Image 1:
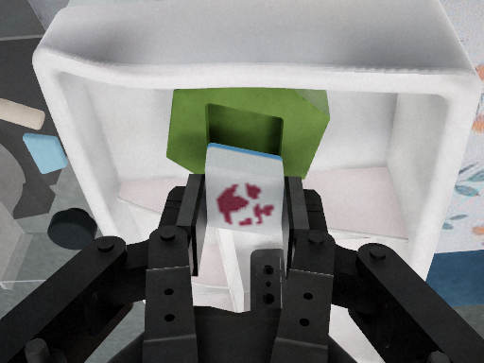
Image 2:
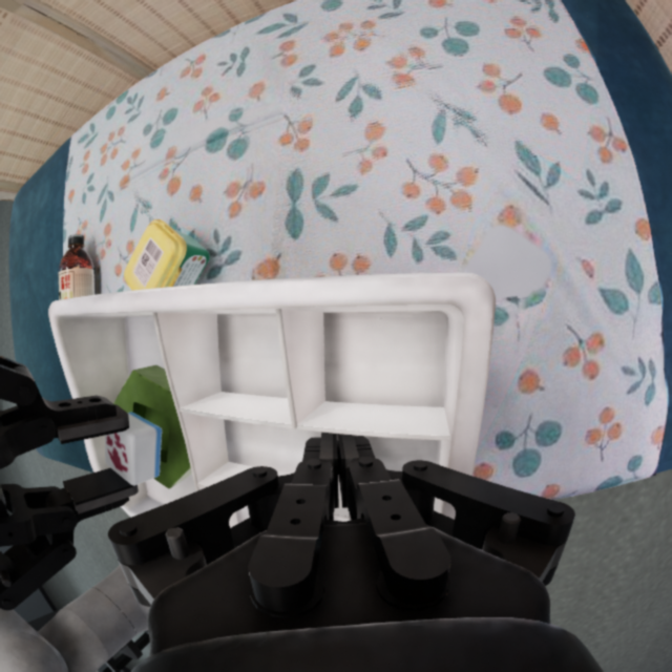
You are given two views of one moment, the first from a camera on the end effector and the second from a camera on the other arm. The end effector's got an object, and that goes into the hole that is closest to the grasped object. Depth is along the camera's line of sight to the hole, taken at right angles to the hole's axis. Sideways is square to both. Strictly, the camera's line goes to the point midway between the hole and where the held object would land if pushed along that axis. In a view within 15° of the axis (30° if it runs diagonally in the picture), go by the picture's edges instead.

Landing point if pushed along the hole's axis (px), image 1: x=245, y=156
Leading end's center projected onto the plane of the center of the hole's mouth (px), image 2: x=160, y=436
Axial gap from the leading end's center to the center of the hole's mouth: 12.0 mm
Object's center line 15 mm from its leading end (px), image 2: x=122, y=449
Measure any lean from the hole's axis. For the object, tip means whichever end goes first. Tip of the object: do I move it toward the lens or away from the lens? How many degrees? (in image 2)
Away from the lens, 6.9°
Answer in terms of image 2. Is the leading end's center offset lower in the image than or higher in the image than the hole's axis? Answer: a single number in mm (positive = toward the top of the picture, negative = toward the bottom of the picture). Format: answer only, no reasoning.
-4.7
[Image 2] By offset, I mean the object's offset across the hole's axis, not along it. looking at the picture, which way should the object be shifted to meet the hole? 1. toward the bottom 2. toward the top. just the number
2
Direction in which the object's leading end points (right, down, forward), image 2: [0.43, -0.04, 0.90]
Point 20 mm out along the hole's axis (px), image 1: x=242, y=173
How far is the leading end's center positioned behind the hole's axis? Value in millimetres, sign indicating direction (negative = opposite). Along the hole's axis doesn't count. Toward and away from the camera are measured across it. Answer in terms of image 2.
-8.8
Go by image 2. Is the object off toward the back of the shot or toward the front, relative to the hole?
Toward the front
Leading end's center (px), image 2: x=145, y=442
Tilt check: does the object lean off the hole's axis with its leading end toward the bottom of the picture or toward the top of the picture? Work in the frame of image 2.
Down
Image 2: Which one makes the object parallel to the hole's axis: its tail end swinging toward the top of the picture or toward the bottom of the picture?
Down
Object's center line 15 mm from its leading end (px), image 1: x=244, y=199
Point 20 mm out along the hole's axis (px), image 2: x=123, y=442
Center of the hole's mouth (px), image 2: x=148, y=432
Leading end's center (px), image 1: x=244, y=176
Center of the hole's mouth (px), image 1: x=244, y=139
